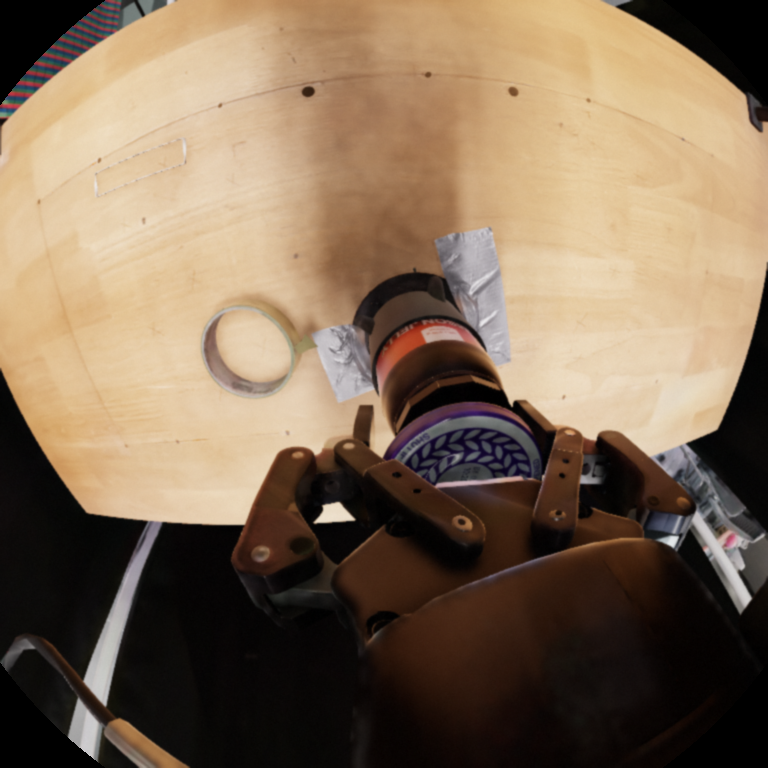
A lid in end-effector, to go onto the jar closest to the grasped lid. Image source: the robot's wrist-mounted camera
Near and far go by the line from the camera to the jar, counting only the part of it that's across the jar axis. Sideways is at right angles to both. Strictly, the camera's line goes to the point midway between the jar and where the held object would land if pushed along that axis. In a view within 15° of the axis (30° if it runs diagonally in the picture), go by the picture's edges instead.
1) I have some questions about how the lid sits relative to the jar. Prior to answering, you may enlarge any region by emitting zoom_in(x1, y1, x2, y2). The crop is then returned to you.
zoom_in(310, 270, 600, 560)
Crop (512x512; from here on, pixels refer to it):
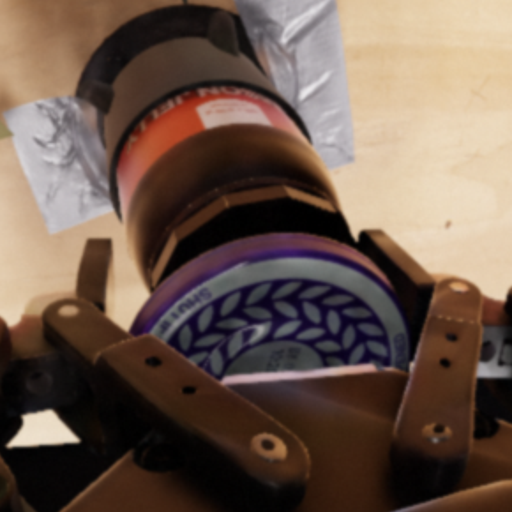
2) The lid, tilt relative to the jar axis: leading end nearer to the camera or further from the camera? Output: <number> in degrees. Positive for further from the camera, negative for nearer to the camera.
+11.2
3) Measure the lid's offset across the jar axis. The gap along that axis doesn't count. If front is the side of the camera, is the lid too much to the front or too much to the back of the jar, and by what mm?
Too much to the front, 6 mm.
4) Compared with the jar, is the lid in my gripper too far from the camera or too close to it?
It's too close to the camera.
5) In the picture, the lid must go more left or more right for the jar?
More right
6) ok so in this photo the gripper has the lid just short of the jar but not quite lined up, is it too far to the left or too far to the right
too far to the left
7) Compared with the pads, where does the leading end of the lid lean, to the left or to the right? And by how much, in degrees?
Hard to tell from this view: somewhere between 10.0 deg left and 46.0 deg right. I'd look again from closer, or from another side.
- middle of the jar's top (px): [262, 292]
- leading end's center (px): [267, 368]
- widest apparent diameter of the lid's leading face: 290 px
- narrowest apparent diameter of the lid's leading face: 229 px
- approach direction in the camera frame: [-0.07, -0.49, 0.87]
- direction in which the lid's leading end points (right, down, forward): [0.00, -0.33, 0.95]
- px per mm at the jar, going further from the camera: 2.7
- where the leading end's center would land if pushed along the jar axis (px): [237, 284]
